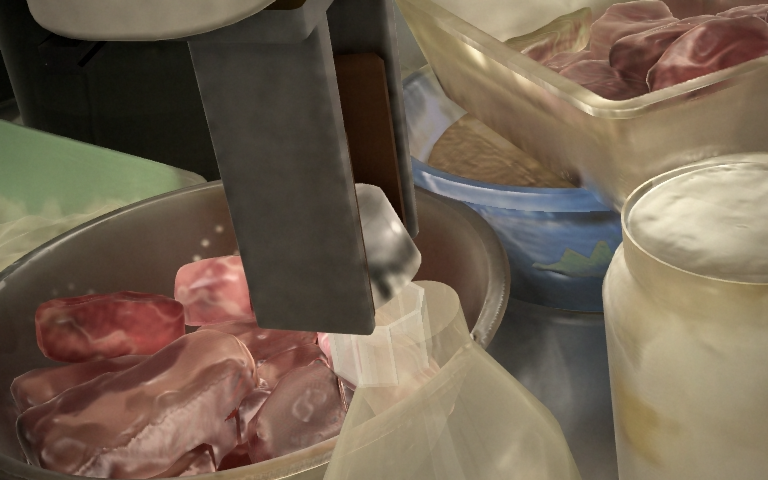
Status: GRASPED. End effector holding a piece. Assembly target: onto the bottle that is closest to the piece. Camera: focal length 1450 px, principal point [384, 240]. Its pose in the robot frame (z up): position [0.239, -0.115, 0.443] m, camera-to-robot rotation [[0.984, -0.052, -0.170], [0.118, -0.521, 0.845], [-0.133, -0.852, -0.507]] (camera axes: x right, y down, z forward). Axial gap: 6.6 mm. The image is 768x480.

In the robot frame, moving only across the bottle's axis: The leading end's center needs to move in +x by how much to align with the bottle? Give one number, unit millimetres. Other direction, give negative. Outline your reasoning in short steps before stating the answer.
Move right ≈ 1.6 mm, along [0.98, 0.22, 0.00]
Move away from the camera ≈ 2.6 mm, along [-0.22, 0.98, 0.00]
x: 1.6 × 0.98 + 2.6 × -0.22 = 1.0 mm
Answer: 1.0
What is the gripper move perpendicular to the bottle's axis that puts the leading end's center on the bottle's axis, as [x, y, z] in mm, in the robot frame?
[1.0, 2.9, 0.0]
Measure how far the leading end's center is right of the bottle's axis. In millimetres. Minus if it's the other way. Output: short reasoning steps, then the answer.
Leading end at [364, 285], bottle at [374, 302]
Gap along the axis ≈ 6.6 mm
Pushed straight on, it lands at [368, 309]
Its miss has a component of 6.7 px left
Scale that way ≈ 4.25 px/mm
Offset = 6.7 / 4.25 = 1.6 mm
Answer: -1.6
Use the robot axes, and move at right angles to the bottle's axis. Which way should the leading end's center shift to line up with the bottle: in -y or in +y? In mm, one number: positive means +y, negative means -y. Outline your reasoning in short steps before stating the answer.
Move right ≈ 1.6 mm, along [0.98, 0.22, 0.00]
Move away from the camera ≈ 2.6 mm, along [-0.22, 0.98, 0.00]
y: 1.6 × 0.22 + 2.6 × 0.98 = 2.9 mm
Answer: 2.9
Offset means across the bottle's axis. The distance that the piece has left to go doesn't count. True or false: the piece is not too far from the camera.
True
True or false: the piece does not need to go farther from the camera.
False
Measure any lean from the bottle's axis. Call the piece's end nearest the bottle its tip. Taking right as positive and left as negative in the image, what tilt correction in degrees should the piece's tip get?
-21°
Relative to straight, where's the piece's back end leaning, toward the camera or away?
It's leaning away from the camera.
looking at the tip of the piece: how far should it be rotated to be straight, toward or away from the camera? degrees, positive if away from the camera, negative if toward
+7°
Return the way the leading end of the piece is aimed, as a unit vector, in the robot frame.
[0.37, -0.04, -0.93]
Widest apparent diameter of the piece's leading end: 129 px
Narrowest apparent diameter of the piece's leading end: 51 px
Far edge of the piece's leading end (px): [363, 258]
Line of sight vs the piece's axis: 67 degrees
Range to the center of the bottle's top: 34.3 cm
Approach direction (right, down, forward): [0.13, 0.85, 0.51]
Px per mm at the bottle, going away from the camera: 2.3
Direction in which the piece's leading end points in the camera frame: [0.48, 0.79, 0.38]
